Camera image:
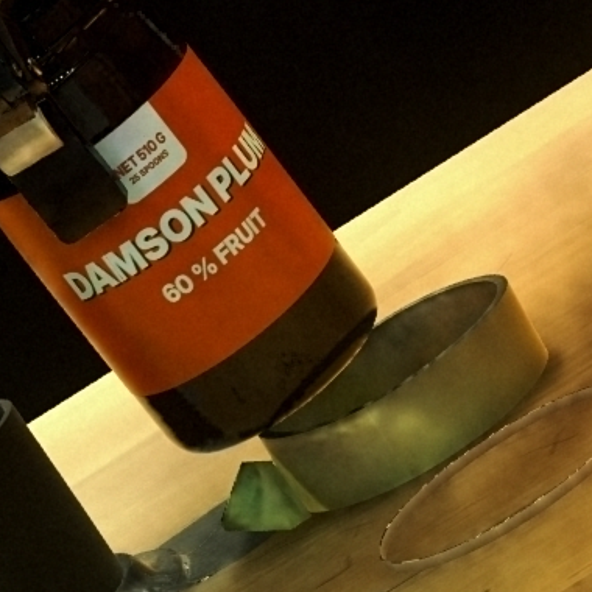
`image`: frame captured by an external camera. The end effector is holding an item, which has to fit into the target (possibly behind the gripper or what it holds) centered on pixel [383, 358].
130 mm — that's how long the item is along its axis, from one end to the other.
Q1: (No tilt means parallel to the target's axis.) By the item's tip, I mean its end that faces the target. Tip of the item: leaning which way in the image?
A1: Right

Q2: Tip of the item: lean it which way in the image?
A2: Left

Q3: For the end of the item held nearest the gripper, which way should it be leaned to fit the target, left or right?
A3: right

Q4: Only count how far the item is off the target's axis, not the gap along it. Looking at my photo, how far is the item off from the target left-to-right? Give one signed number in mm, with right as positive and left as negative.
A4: -26.5 mm

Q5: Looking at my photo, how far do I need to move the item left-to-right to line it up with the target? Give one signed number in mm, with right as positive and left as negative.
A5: +26.5 mm

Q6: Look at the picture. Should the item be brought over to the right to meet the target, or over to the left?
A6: right

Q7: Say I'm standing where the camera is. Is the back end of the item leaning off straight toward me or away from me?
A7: Toward

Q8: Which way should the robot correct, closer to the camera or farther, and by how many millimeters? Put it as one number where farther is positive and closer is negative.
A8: -17.2 mm

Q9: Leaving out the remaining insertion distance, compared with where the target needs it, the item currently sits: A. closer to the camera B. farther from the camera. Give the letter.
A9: B

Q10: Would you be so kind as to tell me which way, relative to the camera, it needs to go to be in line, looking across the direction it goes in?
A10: Toward the camera
